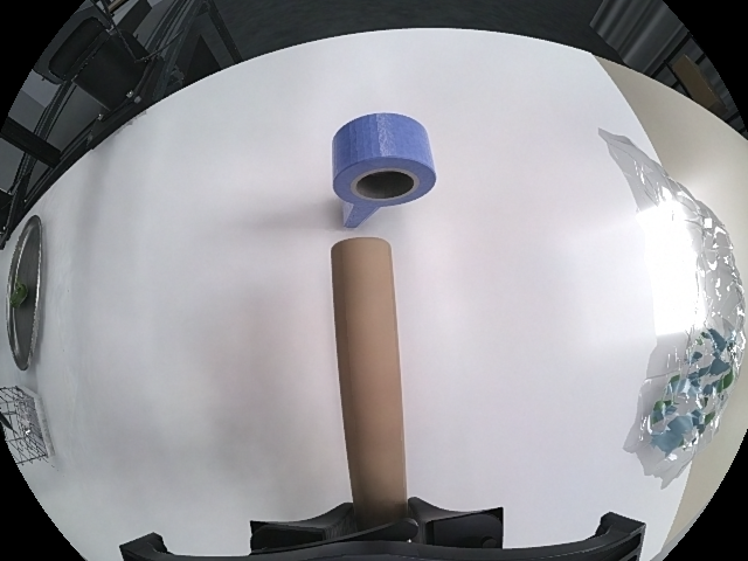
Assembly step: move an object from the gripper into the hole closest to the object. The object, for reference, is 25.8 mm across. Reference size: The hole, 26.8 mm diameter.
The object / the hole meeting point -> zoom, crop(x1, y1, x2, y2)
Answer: crop(140, 40, 570, 470)
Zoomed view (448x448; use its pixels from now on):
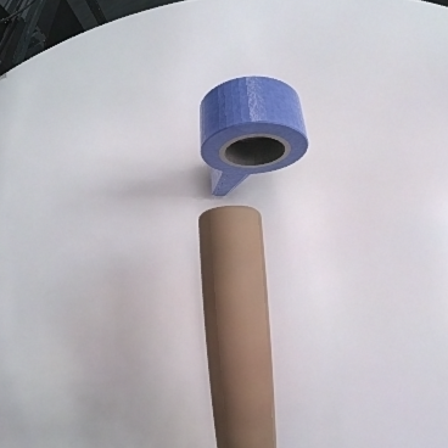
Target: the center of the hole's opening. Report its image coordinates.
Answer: x=254, y=152
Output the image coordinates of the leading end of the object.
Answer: x=229, y=212
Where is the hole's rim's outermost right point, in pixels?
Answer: x=285, y=150
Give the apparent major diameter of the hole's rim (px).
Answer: 61
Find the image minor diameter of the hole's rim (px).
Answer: 28
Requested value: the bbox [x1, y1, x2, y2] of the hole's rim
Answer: [224, 136, 285, 165]
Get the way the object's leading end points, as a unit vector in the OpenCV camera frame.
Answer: [-0.07, -0.99, 0.12]
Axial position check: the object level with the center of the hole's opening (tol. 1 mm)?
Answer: No
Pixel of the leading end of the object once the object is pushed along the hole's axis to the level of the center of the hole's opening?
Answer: x=225, y=154
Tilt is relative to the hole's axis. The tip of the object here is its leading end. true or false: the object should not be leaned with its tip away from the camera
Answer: false
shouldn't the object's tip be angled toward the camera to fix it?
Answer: no
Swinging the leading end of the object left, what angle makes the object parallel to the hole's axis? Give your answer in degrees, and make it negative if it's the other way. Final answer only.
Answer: 0
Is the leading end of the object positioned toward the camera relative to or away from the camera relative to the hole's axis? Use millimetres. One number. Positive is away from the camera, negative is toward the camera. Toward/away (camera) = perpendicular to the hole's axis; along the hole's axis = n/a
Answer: 0
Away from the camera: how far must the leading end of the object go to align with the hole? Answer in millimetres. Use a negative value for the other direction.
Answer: 0
